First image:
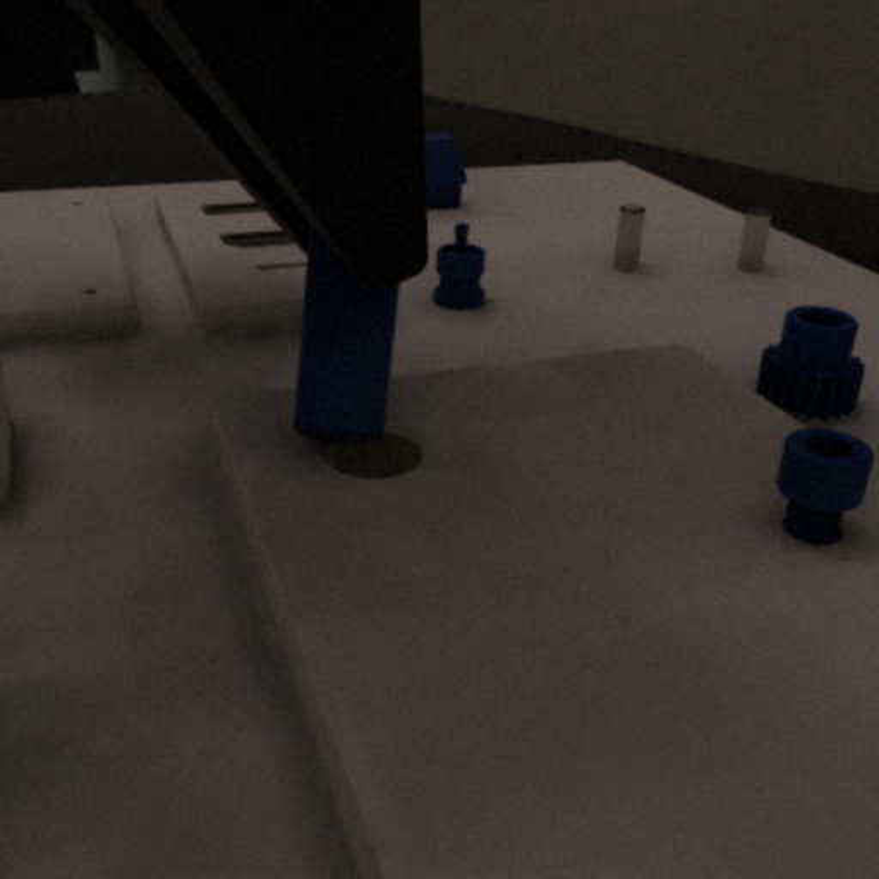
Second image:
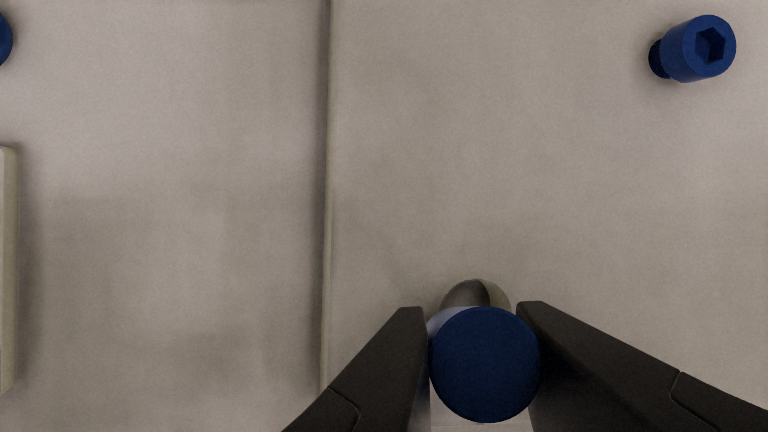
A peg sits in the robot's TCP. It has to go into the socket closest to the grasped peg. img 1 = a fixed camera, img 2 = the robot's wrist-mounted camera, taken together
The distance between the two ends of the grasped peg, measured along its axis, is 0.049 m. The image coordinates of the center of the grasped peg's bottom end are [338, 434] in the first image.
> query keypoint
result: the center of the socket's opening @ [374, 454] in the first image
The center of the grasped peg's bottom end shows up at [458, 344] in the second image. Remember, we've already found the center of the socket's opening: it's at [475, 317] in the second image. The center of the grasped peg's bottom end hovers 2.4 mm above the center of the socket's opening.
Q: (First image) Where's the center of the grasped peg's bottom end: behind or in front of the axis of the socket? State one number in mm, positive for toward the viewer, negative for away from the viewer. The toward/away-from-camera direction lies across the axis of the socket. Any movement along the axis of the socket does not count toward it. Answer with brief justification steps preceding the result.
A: The first image: leading end at [338, 434], socket at [374, 454]
The second image: leading end at [458, 344], socket at [475, 317]
Let g be the gap along the axis, d the offset away from the first image's camera, and s the offset to the right in the first image
s ≈ -6.3 mm
In the first image it looks 3.5 mm out along the axis: 0.88 g + 0.47 d + 0.01 s = 3.5
In the second image it looks -0.4 mm out along the axis: 0.37 g - 0.9 d - 0.22 s = -0.4
Solving: g = 2.5 mm, d = 3.0 mm
=> -3.0
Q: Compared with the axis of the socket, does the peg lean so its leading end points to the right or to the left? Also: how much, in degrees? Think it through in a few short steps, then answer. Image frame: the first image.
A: Leading end at [338, 434]
20 mm back along its center line: [349, 321]
If it were straight, that would be at [336, 327]
The difference has a component of 12.6 px to the right
At about 5.93 px/mm, that's 12.6 / 5.93 = 2.1 mm
Its rear end leans asin(2.1 / 20) = 6° that way, so its leading end points to the left
=> left, 6 degrees
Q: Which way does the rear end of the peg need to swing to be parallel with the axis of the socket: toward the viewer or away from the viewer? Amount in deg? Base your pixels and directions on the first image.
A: toward, 15 degrees
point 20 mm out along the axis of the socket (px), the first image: [374, 347]
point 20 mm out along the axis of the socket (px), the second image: [510, 338]
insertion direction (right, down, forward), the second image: [-0.19, -0.04, 0.98]
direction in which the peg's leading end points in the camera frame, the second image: [0.03, 0.14, 0.99]
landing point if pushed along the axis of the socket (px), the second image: [454, 342]
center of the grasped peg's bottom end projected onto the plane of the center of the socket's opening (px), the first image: [338, 446]
